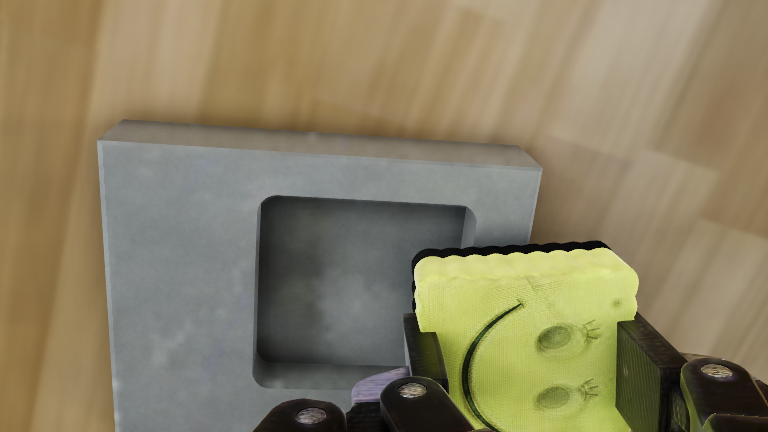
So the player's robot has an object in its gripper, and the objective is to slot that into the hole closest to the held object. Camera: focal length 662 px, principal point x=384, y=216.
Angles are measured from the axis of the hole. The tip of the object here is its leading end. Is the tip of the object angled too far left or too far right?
Too far right
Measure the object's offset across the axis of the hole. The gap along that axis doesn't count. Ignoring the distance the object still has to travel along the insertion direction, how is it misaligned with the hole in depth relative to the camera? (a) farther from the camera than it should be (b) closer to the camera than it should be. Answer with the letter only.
a
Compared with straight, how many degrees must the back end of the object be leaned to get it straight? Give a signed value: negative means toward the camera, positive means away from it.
+7°
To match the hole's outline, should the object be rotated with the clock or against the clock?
with
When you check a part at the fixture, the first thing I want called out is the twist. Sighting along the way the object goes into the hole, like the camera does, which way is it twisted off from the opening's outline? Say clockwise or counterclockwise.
counterclockwise
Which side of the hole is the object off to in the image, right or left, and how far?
Right, 33.7 mm
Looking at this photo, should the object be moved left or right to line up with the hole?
It should be moved left.
